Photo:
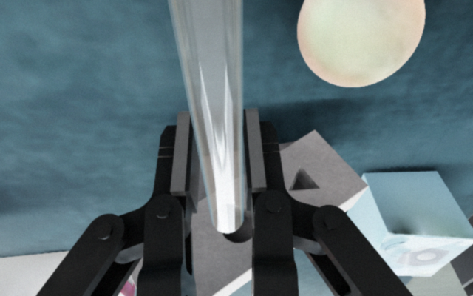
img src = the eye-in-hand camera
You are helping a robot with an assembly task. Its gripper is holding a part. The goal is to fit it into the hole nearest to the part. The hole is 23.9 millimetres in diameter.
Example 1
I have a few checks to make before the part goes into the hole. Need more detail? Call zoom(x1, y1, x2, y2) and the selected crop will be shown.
zoom(180, 140, 310, 270)
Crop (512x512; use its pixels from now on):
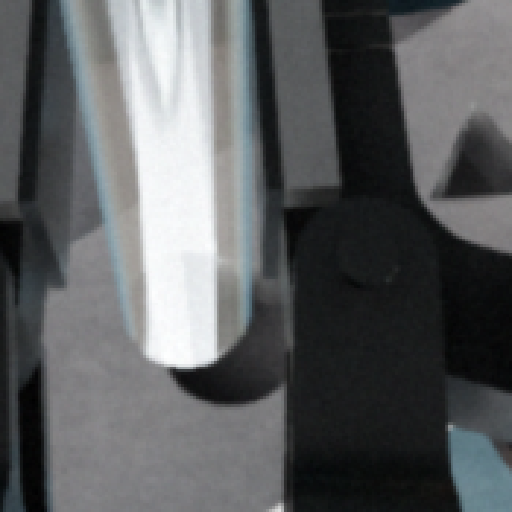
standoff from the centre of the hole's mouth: 8 mm
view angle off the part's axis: 25°
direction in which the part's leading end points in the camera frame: [0.02, 0.61, 0.79]
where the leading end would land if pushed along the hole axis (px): (191, 321)
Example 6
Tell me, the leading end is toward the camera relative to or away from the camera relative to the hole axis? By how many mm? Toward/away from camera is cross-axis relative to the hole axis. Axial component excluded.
away, 3 mm
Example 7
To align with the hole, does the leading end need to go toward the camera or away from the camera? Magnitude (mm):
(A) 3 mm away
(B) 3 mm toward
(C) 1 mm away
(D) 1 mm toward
B
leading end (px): (187, 307)
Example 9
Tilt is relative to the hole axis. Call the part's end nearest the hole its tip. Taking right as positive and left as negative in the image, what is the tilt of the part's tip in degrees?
-4°
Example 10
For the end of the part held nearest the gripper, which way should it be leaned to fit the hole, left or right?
left
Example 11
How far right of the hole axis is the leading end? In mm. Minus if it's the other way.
-6
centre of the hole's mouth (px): (230, 329)
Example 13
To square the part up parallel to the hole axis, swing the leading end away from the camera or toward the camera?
away
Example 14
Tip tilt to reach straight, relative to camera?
7° away from the camera.
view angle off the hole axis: 16°
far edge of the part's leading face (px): (172, 251)
